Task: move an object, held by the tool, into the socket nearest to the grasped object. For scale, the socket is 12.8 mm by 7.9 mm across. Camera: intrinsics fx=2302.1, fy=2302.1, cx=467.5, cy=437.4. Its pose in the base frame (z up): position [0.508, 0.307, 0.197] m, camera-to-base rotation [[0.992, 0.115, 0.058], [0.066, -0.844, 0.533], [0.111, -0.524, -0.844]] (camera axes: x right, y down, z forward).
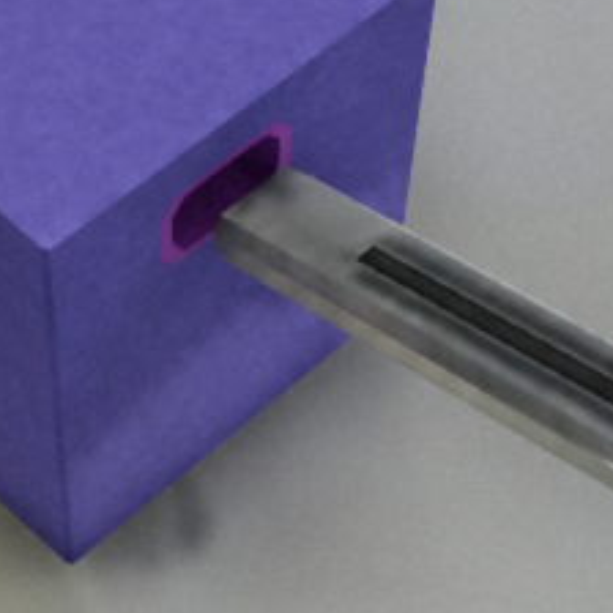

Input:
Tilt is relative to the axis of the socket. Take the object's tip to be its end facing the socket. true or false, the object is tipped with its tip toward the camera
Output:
false

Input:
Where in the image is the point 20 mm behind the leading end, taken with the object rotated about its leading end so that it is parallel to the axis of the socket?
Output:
[431, 357]

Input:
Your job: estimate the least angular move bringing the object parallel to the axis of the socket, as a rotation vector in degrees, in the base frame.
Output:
[11, 13, 0]

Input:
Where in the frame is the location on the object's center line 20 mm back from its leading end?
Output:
[430, 310]

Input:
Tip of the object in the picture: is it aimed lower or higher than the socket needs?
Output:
lower

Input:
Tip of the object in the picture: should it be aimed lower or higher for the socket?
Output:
higher

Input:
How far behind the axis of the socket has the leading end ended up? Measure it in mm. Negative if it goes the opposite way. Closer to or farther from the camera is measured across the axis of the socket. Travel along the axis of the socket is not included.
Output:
-2.0

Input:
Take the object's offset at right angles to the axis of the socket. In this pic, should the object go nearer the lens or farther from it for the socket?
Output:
Farther

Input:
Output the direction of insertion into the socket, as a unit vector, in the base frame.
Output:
[-0.78, 0.63, 0.00]

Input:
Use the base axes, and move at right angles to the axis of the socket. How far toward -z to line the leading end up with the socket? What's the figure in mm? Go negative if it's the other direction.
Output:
2.0

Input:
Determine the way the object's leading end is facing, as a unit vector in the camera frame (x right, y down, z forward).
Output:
[-0.73, -0.44, 0.52]

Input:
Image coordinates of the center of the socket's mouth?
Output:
[226, 192]

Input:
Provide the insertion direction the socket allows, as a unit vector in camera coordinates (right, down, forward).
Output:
[-0.73, -0.62, 0.29]

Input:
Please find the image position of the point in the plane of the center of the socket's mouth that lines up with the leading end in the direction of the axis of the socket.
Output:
[221, 181]

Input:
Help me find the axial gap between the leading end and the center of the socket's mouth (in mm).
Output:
4.4 mm

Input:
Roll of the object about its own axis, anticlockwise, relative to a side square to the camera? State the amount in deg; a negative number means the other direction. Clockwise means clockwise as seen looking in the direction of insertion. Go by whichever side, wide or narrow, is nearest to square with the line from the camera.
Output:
-35

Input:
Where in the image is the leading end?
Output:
[258, 212]
